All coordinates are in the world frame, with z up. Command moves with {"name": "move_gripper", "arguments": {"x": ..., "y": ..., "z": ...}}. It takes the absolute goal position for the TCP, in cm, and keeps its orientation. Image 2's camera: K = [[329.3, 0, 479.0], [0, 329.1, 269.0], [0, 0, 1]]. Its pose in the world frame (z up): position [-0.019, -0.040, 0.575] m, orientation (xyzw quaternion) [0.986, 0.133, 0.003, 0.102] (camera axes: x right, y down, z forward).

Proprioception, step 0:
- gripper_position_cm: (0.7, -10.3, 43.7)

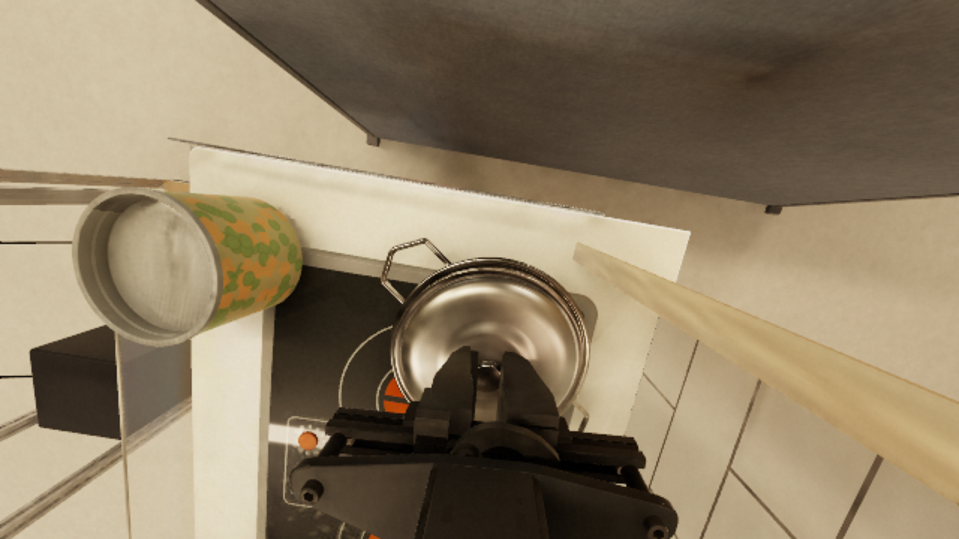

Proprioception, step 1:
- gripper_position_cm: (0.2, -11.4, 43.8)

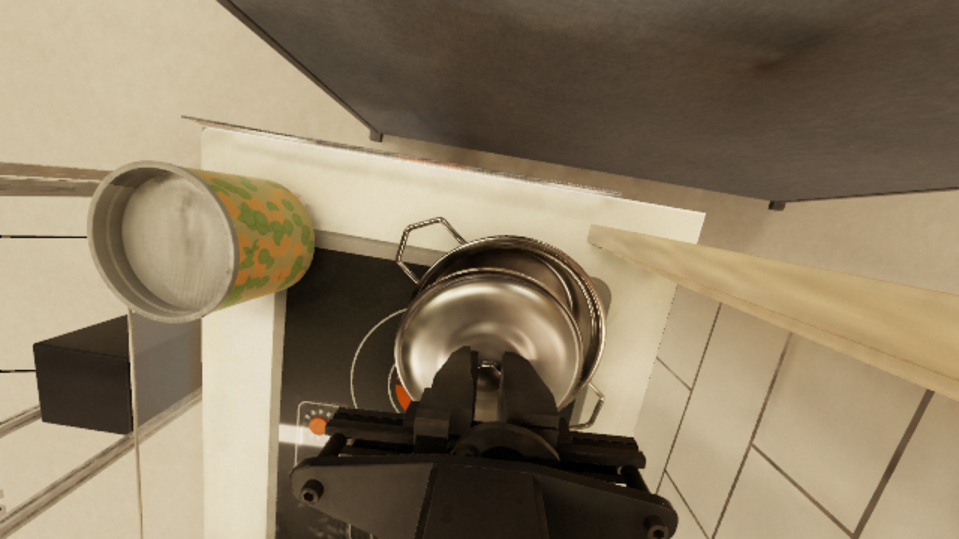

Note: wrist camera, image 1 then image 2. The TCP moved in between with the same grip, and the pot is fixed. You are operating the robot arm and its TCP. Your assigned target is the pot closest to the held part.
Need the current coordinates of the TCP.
(0.2, -11.4, 43.8)
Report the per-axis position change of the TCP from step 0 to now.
(-0.5, -1.1, 0.1)
